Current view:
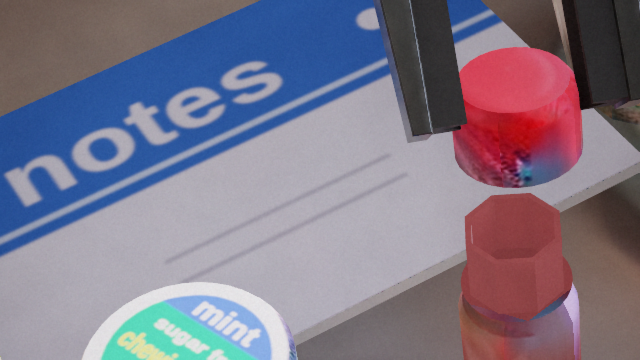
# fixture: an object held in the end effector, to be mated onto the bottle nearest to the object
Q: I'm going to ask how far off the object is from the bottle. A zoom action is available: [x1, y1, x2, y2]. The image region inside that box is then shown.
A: [350, 0, 640, 290]
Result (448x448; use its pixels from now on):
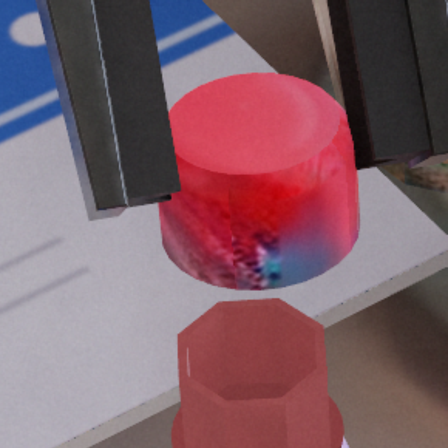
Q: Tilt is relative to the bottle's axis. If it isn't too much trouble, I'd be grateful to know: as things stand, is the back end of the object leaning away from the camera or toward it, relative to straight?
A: Away
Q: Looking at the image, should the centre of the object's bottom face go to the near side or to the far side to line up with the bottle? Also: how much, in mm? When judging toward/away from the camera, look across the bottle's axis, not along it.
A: 4.3 mm to the near side
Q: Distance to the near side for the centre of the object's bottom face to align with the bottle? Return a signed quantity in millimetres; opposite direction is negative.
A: +4.3
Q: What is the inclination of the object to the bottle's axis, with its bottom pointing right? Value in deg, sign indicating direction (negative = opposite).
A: +1
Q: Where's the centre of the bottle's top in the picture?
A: [251, 352]
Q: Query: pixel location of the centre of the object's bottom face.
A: [260, 230]
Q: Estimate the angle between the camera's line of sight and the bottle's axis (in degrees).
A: 44
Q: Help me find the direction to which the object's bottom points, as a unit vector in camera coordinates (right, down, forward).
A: [0.12, 0.78, 0.61]
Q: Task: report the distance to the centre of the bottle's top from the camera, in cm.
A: 46.6 cm
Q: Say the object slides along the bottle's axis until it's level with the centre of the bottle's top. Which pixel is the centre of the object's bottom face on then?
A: [267, 330]
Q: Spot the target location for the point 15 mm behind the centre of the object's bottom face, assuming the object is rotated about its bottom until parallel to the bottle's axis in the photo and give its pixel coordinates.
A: [255, 155]
